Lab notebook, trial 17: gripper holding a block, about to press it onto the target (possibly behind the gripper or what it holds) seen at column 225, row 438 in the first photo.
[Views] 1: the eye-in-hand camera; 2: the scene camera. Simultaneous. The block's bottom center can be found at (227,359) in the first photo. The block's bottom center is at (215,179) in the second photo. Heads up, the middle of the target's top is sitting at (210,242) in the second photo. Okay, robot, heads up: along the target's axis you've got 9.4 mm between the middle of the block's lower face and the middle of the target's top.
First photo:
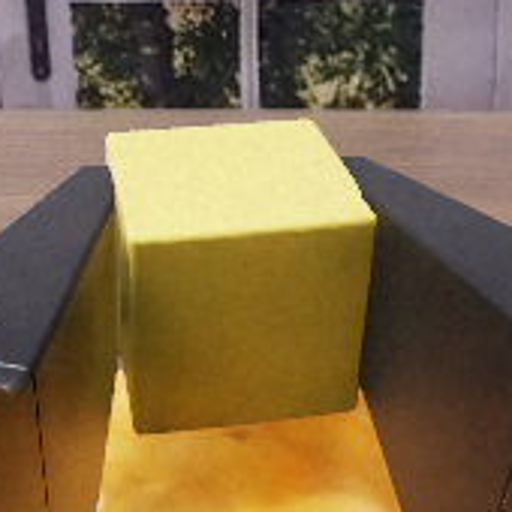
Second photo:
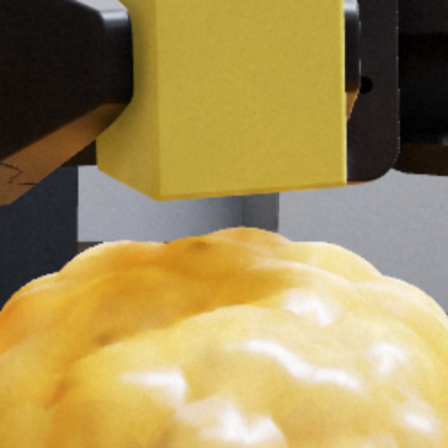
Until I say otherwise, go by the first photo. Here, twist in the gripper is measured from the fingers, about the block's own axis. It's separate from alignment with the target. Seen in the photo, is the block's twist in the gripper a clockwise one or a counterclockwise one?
It's a counterclockwise twist.
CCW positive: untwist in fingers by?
-5.4°
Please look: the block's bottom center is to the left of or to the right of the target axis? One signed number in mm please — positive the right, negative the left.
0.1
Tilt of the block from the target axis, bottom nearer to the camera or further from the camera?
further
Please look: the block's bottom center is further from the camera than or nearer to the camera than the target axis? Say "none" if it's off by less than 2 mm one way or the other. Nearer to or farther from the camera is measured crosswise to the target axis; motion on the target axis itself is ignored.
further
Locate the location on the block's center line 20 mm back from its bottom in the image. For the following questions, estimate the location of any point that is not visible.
(231,209)
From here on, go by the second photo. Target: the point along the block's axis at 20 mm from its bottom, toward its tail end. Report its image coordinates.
(211,22)
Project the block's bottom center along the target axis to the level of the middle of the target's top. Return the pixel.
(213,249)
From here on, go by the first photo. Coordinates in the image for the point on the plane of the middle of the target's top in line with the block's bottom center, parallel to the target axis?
(226,425)
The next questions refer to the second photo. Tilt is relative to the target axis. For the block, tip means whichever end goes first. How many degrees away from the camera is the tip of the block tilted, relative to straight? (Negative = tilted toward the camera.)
-6.7°
